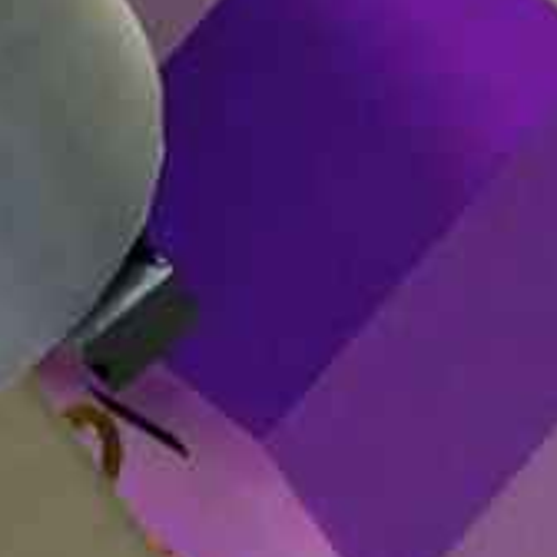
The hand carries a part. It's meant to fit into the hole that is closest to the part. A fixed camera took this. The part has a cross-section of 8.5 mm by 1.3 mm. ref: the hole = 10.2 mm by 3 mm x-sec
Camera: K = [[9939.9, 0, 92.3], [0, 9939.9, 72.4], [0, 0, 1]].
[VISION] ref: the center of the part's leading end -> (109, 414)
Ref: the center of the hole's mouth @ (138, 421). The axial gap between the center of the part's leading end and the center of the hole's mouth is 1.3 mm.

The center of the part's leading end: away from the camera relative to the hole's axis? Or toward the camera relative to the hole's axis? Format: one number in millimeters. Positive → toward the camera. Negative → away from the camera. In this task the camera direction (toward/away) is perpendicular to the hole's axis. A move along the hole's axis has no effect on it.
+1

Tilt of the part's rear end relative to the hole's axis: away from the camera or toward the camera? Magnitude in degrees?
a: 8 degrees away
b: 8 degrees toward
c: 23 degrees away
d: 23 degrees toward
c

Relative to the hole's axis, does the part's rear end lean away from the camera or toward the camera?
Away

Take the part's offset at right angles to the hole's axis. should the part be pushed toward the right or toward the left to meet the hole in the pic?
toward the right
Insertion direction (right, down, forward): [0.65, -0.73, 0.23]
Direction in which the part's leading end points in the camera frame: [0.59, -0.79, -0.17]
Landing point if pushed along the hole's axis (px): (120, 401)
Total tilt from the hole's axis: 23 degrees
